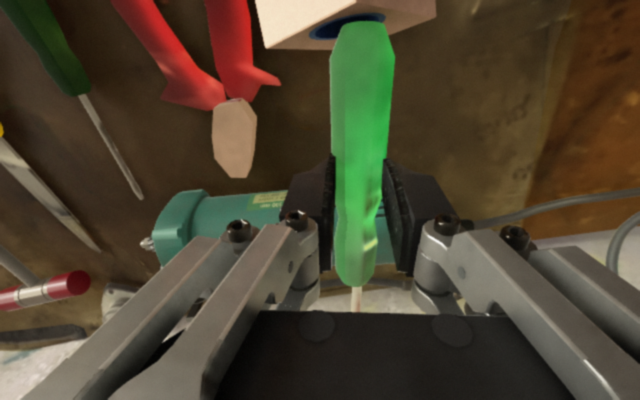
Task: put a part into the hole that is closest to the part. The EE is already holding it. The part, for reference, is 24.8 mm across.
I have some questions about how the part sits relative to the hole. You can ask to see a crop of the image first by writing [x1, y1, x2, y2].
[200, 0, 540, 340]
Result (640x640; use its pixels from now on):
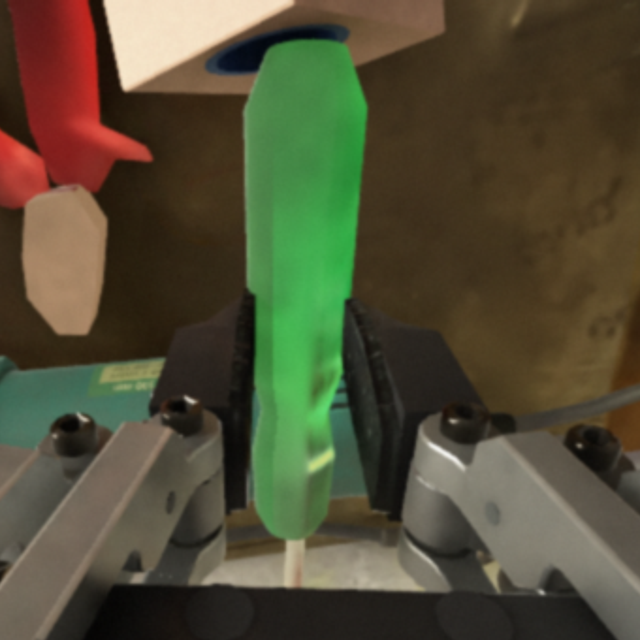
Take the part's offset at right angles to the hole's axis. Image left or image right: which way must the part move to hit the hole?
Image left
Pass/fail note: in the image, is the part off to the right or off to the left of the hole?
Off to the right
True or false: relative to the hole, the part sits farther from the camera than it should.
False
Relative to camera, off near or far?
Near
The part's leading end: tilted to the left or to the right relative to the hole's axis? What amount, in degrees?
10.5 deg right
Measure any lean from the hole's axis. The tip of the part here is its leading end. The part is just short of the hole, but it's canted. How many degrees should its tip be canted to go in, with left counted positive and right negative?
+10.5°
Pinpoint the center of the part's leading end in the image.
(306, 50)
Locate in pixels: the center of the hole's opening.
(275, 52)
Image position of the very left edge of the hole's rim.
(216, 67)
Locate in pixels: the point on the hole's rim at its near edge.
(271, 35)
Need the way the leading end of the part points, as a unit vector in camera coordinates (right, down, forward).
[0.00, -0.95, -0.30]
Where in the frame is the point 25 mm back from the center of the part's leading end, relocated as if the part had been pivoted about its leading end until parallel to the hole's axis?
(323, 180)
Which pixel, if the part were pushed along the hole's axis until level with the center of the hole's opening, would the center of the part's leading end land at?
(304, 34)
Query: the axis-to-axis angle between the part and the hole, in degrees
10.5
